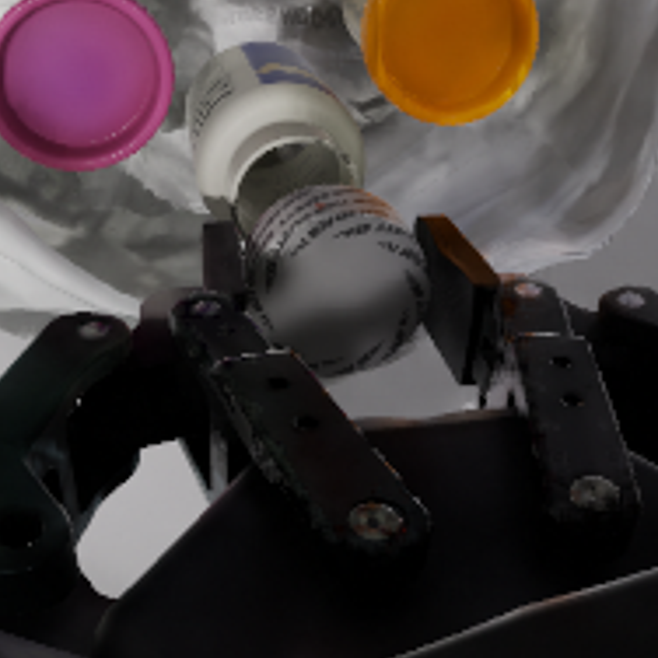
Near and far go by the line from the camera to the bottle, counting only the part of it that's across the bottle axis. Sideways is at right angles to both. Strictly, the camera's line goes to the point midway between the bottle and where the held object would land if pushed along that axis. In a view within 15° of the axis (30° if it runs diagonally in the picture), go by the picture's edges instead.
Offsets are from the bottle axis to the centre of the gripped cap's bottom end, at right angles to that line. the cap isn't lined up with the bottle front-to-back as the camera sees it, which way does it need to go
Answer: forward, toward the camera
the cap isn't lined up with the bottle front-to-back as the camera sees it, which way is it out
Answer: back, away from the camera
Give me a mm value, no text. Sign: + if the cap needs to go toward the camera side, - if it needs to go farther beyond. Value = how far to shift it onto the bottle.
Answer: 7
